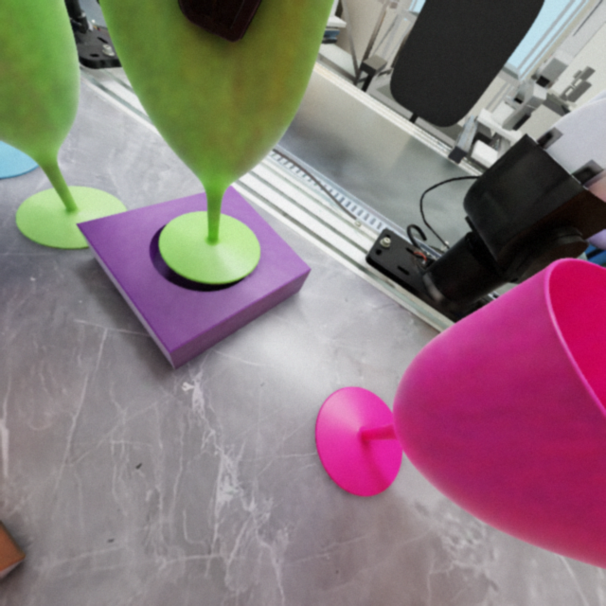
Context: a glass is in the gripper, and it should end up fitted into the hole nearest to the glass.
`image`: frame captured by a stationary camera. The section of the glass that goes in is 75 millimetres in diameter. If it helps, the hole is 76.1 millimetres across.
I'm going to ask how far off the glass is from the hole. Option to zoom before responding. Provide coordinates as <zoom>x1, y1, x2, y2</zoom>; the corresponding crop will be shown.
<zoom>40, 0, 380, 340</zoom>
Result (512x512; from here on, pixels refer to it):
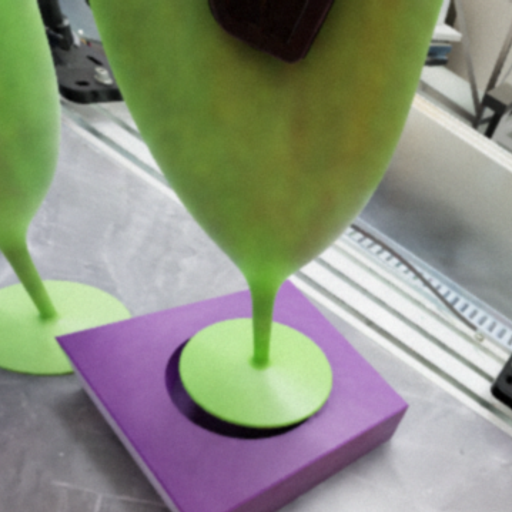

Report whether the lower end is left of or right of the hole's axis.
Right

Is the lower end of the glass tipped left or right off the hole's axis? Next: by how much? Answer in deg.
0 deg

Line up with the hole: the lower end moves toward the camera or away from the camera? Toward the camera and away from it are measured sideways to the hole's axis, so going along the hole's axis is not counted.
Toward

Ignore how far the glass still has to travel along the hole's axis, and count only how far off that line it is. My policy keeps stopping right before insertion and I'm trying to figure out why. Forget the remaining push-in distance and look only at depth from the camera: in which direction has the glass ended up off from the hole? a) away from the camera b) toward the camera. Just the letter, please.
a

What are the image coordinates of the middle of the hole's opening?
x=249, y=377

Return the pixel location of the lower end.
x=260, y=370

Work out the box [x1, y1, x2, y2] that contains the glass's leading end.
[180, 320, 331, 428]

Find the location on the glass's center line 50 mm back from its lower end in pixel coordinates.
x=263, y=287

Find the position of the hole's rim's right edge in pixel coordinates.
x=322, y=383

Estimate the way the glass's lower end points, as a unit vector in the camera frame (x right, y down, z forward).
[-0.31, 0.51, 0.80]

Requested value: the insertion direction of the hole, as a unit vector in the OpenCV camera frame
[-0.31, 0.50, 0.81]

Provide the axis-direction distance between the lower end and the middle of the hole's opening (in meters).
0.002 m

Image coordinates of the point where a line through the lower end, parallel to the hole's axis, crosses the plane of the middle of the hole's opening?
x=260, y=373

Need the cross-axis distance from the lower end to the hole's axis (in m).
0.007 m
